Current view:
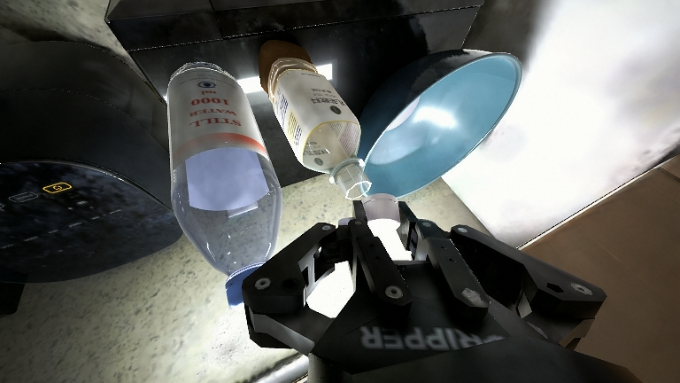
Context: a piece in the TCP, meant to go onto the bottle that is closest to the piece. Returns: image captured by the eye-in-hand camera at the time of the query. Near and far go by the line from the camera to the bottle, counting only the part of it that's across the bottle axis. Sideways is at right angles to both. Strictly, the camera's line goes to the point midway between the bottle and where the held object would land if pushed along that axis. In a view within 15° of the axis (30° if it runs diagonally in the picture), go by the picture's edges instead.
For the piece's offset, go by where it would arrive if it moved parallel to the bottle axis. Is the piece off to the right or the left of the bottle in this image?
The right

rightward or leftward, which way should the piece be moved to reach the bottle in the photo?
leftward

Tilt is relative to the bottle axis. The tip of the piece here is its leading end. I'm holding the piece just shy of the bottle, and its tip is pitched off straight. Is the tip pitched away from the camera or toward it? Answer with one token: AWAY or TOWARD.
AWAY

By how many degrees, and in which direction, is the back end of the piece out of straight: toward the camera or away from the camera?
11°, toward the camera

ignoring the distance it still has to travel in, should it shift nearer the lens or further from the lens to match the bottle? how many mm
nearer the lens, 6.6 mm

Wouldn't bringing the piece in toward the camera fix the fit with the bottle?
Yes

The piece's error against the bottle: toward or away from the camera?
Away

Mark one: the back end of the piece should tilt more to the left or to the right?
right
